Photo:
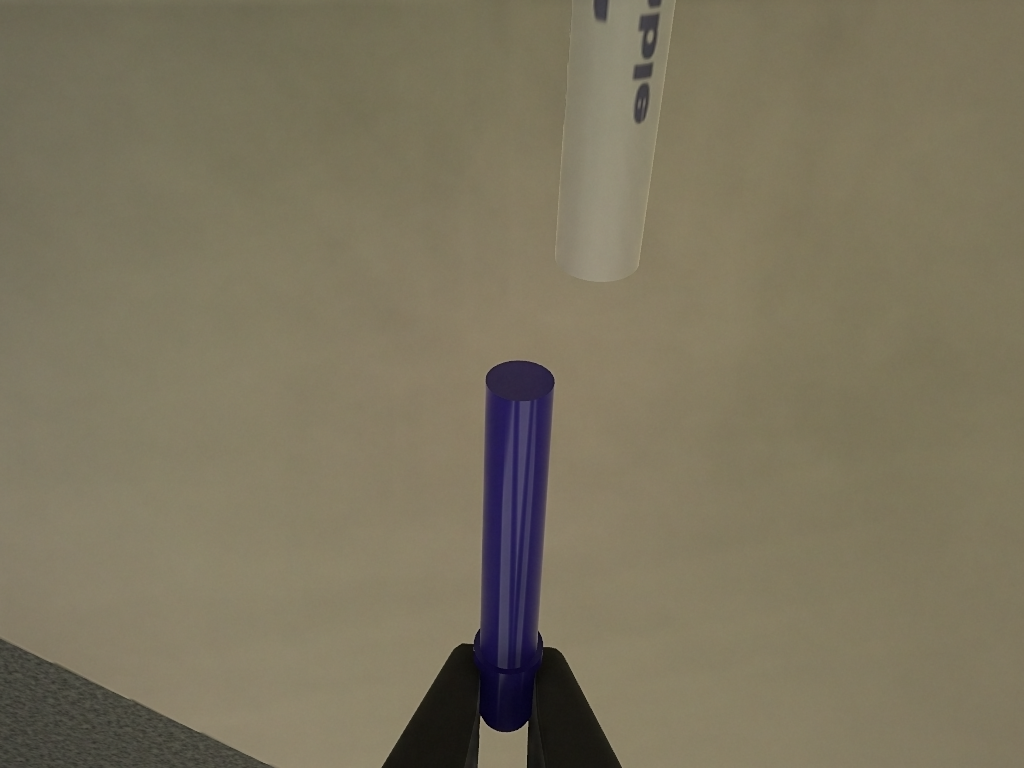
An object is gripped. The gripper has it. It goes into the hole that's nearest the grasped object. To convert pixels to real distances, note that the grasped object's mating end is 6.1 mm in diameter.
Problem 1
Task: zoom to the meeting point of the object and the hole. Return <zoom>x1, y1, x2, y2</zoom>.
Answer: <zoom>310, 80, 850, 620</zoom>
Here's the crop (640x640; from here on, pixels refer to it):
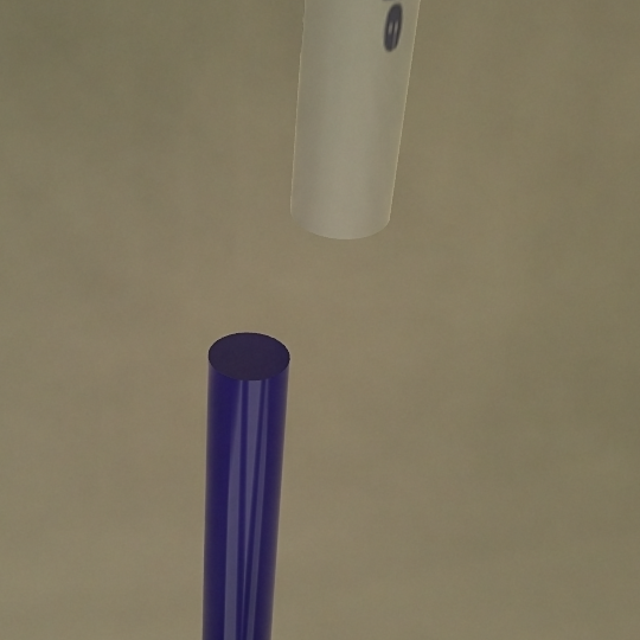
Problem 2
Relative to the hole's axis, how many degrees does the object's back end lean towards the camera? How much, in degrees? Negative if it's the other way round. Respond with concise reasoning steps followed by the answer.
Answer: Leading end at (249, 355)
30 mm back along its center line: (237, 623)
If it were straight, that would be at (238, 606)
The difference has a component of 17.9 px closer to the camera
At about 9.17 px/mm, that's 17.9 / 9.17 = 2.0 mm
Its back end leans asin(2.0 / 30) = 4° that way, so its leading end points farther from the camera
Answer: 4
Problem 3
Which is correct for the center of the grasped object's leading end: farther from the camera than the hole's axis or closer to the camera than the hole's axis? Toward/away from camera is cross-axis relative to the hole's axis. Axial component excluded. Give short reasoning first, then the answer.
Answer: Leading end at (249, 355), hole at (340, 211)
Gap along the axis ≈ 3.2 mm
Pushed straight in, it lands at (250, 320)
Its miss has a component of 114.6 px closer to the camera
Scale that way ≈ 7.43 px/mm
Offset = 114.6 / 7.43 = 15.4 mm
Answer: Closer
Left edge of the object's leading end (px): (208, 352)
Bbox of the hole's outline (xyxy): [298, 190, 381, 234]
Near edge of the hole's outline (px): (339, 234)
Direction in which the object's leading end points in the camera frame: [0.03, -0.80, -0.59]
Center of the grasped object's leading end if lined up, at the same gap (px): (336, 244)
